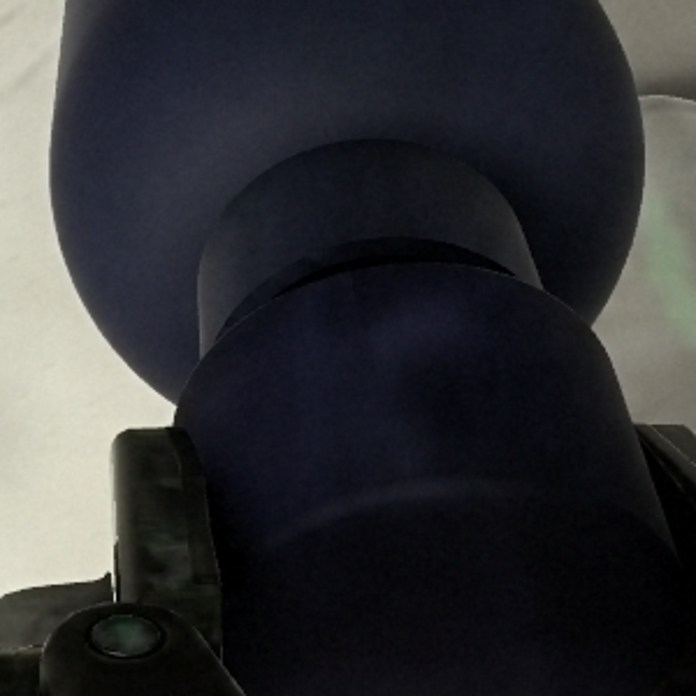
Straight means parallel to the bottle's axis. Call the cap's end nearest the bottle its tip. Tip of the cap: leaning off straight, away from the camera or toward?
Toward
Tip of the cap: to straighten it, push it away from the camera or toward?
Away
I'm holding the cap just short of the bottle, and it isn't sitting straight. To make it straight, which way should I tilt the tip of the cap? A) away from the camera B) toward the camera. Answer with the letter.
A
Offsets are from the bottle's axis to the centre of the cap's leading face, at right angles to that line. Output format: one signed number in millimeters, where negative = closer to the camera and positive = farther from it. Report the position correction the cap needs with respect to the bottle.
2.3
